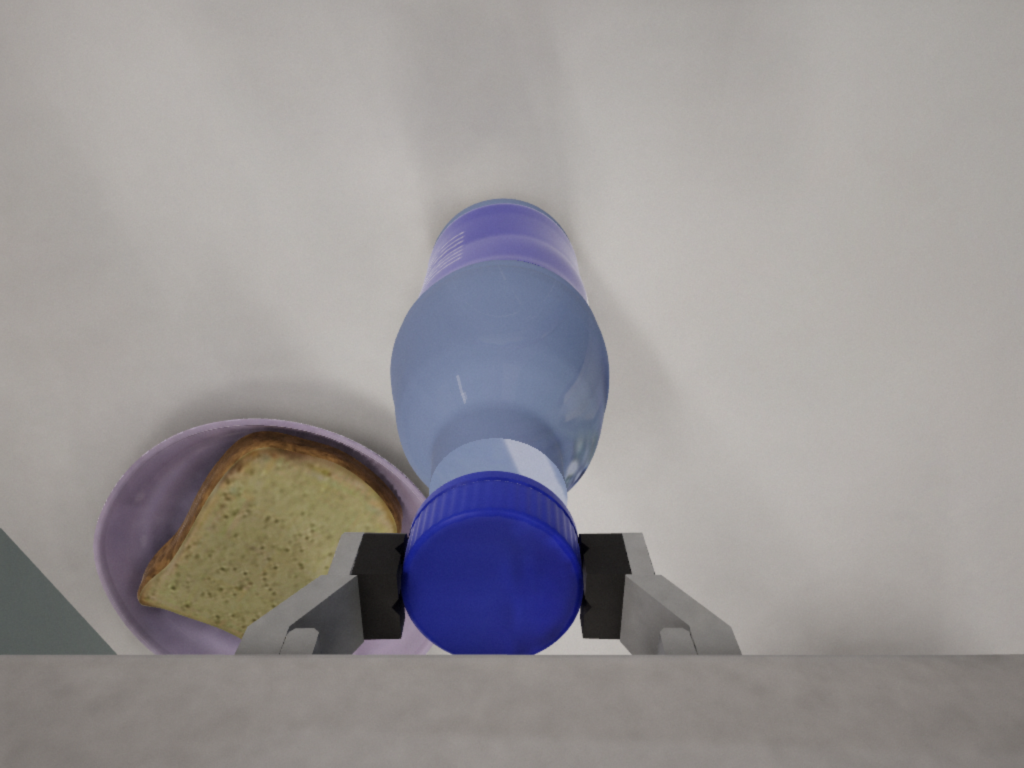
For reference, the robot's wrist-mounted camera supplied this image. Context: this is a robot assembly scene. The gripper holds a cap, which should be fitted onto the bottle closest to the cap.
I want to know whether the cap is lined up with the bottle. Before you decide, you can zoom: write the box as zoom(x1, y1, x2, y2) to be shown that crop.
zoom(330, 320, 650, 640)
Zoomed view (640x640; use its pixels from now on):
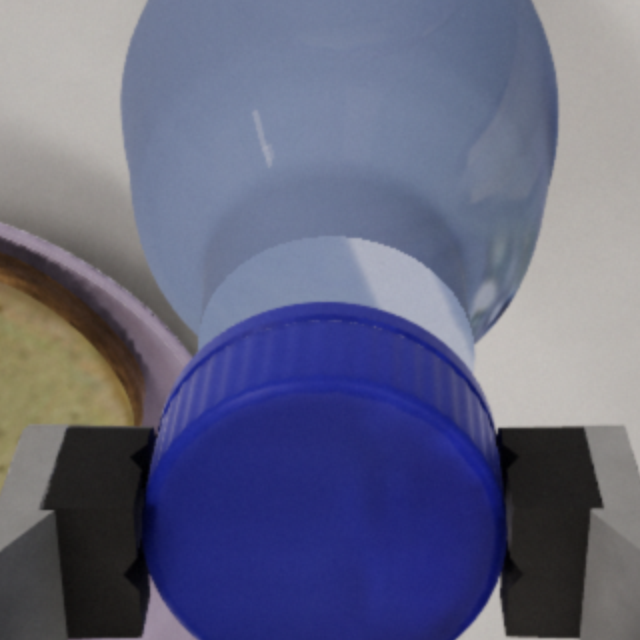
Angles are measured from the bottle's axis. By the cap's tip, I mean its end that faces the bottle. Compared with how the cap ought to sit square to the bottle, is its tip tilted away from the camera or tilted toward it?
Away from the camera
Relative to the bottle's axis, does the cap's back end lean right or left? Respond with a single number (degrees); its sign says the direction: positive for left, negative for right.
1
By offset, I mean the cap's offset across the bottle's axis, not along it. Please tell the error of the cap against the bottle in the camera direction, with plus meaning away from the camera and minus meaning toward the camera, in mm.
+6.6 mm
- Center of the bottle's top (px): [337, 356]
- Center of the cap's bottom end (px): [327, 453]
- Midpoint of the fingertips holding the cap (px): [326, 465]
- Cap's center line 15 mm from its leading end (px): [323, 526]
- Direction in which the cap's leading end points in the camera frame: [0.00, -0.32, 0.95]
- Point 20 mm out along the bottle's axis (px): [337, 457]
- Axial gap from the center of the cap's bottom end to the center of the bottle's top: 10.7 mm
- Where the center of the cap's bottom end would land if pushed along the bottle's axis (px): [328, 400]
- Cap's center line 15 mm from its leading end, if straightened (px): [325, 538]
